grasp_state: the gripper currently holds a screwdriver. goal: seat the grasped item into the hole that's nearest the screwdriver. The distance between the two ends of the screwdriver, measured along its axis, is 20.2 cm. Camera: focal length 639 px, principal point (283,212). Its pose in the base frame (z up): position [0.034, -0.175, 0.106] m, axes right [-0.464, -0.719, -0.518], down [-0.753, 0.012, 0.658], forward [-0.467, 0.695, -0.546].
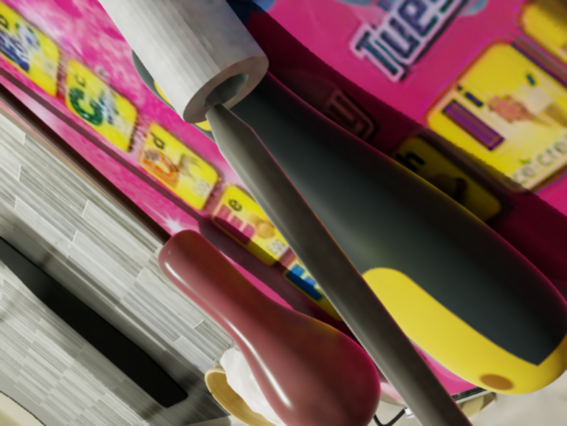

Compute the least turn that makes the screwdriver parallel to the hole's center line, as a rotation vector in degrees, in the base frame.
[-1, 3, 2]

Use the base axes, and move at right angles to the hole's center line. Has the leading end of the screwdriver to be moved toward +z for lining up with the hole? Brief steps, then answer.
Move to the right ≈ 3.4 mm, along [0.07, -0.61, -0.79]
Move further from the camera ≈ -0.5 mm, along [-0.58, 0.62, -0.53]
z: 3.4 × -0.79 + -0.5 × -0.53 = -2.4 mm
Final answer: No

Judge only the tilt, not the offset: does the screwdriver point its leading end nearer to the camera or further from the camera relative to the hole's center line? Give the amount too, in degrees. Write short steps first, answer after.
Leading end at (213,109)
50 mm back along its center line: (402,366)
If it were straight, that would be at (401,372)
The difference has a component of 3.5 px further from the camera
At about 1.11 px/mm, that's 3.5 / 1.11 = 3.2 mm
Its back end leans asin(3.2 / 50) = 4° that way, so its leading end points nearer to the camera
Final answer: 4 deg nearer

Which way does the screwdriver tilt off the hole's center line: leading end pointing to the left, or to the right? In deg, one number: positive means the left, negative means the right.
1
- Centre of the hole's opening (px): (226,90)
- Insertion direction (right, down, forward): [-0.58, -0.81, 0.14]
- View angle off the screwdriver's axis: 75 deg
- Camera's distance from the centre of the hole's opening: 10.4 cm
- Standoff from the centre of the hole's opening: 1.0 mm
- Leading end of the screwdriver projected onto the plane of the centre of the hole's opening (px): (209,104)
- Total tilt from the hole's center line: 4 deg
